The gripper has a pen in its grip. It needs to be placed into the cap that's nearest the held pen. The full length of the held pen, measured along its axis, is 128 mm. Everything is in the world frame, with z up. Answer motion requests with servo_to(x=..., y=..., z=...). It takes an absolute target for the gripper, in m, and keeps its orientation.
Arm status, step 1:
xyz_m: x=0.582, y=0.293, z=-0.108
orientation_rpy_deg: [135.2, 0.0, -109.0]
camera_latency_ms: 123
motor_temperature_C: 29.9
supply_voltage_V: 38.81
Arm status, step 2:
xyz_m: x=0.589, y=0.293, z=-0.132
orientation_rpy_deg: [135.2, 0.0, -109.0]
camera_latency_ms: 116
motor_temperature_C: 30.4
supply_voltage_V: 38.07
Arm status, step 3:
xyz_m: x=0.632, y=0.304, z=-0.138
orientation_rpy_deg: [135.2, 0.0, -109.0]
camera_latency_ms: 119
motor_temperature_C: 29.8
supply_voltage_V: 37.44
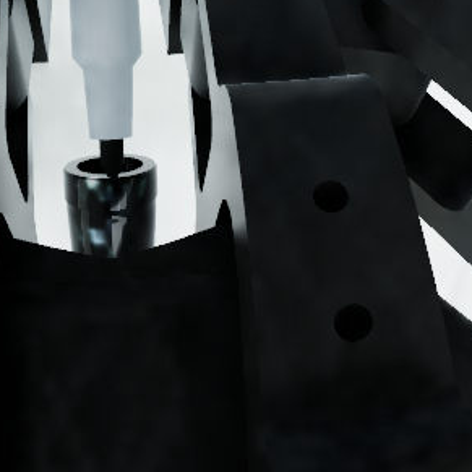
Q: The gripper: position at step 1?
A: x=0.582, y=0.293, z=-0.108
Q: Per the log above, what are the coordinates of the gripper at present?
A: x=0.632, y=0.304, z=-0.138
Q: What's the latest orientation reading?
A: [135.2, 0.0, -109.0]
